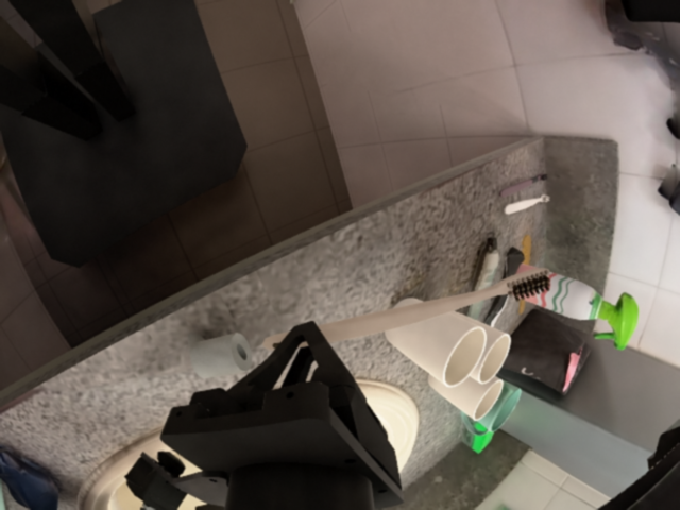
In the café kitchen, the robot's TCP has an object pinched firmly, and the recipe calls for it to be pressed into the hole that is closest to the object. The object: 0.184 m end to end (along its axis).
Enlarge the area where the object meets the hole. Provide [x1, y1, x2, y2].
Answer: [190, 290, 300, 400]
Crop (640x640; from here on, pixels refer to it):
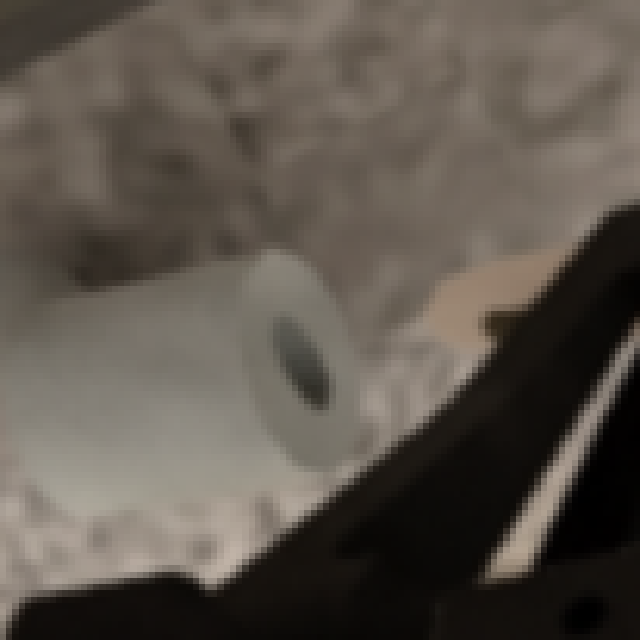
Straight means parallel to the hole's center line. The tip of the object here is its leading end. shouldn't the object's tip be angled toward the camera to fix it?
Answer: yes
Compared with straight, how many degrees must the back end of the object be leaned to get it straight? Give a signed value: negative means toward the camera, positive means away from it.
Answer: +10°
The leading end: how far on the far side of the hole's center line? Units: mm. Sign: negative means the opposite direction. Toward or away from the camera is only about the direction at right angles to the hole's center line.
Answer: -0.5
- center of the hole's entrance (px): (302,362)
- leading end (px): (435,319)
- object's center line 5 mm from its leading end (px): (470,313)
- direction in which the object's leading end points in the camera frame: [-0.92, 0.28, 0.28]
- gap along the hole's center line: 19.1 mm
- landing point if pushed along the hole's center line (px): (297,350)
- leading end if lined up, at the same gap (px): (440,332)
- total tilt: 10°
